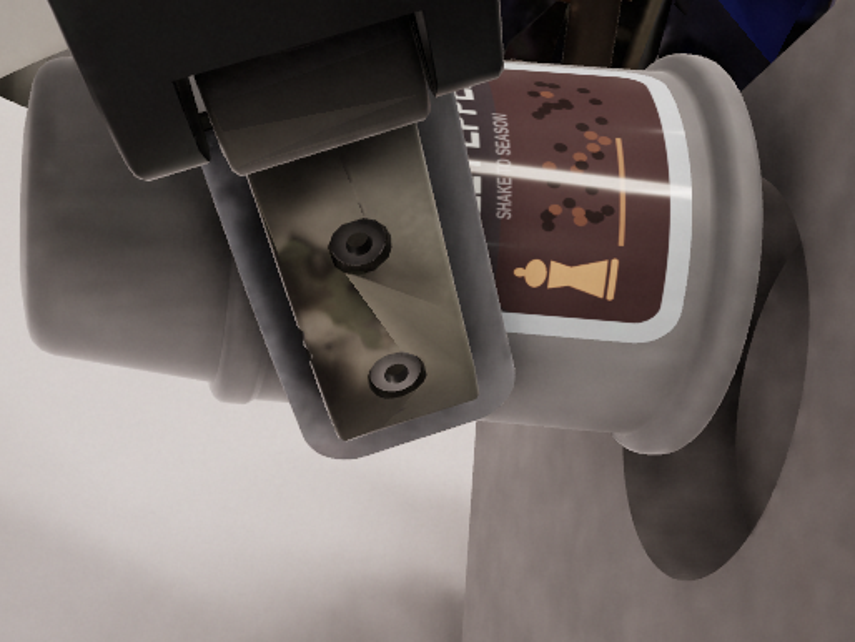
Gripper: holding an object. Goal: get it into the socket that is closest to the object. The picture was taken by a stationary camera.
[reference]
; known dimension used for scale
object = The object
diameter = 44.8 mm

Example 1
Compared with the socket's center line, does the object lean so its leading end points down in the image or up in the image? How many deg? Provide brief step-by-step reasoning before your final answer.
Leading end at (678, 259)
50 mm back along its center line: (234, 225)
If it were straight, that would be at (239, 177)
The difference has a component of 48.7 px down in the image
At about 9.75 px/mm, that's 48.7 / 9.75 = 5.0 mm
Its back end leans asin(5.0 / 50) = 6° that way, so its leading end points up in the image
Final answer: 6 degrees up
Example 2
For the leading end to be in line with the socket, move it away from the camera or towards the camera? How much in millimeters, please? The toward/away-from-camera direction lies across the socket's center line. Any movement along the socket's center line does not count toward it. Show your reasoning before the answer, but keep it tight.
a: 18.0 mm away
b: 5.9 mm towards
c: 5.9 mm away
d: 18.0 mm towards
Leading end at (678, 259), socket at (703, 378)
Gap along the axis ≈ 3.2 mm
Pushed straight in, it lands at (703, 264)
Its miss has a component of 21.7 px away from the camera
Scale that way ≈ 3.65 px/mm
Offset = 21.7 / 3.65 = 5.9 mm
Final answer: b
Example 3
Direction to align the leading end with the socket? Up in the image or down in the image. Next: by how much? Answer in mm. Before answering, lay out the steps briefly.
Leading end at (678, 259), socket at (703, 378)
Gap along the axis ≈ 3.2 mm
Pushed straight in, it lands at (703, 264)
Its miss has a component of 112.1 px up in the image
Scale that way ≈ 8.86 px/mm
Offset = 112.1 / 8.86 = 12.7 mm
Final answer: 12.7 mm down
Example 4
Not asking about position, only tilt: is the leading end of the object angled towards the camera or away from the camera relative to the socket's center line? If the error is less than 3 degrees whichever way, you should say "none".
none
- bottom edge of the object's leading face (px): (660, 452)
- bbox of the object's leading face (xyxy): [610, 56, 766, 454]
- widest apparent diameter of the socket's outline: 413 px
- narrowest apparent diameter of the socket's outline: 174 px
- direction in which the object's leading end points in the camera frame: [0.96, 0.03, 0.29]
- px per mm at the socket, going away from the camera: 3.8
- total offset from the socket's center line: 14.0 mm
